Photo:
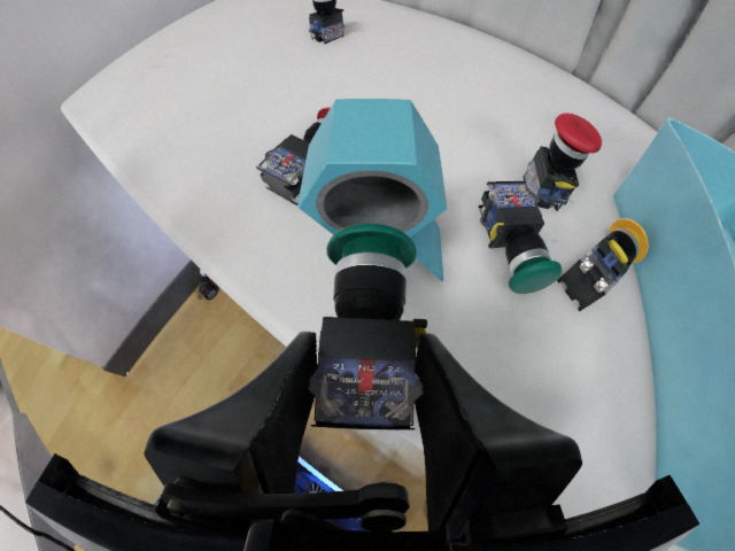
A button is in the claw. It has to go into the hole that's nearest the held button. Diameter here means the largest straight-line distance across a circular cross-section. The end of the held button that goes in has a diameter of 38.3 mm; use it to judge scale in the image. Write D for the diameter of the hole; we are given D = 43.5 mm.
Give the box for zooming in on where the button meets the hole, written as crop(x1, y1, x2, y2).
crop(180, 80, 610, 510)
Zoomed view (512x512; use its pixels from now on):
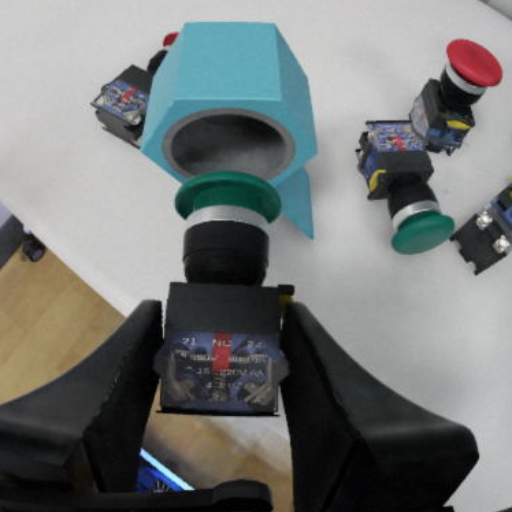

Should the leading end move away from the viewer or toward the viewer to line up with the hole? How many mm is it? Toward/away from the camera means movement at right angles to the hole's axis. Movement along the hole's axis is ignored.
toward, 3.4 mm

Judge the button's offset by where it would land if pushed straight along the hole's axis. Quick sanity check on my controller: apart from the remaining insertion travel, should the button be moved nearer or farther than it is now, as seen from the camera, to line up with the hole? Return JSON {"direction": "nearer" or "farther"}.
{"direction": "nearer"}

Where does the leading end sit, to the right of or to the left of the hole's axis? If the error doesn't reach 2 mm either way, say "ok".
ok
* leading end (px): (228, 194)
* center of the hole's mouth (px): (228, 152)
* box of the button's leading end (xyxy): [180, 166, 276, 217]
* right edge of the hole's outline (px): (286, 154)
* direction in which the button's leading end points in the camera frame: [0.05, -0.90, 0.43]
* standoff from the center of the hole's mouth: 16.3 mm
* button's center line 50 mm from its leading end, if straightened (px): (224, 333)
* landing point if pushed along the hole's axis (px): (229, 157)
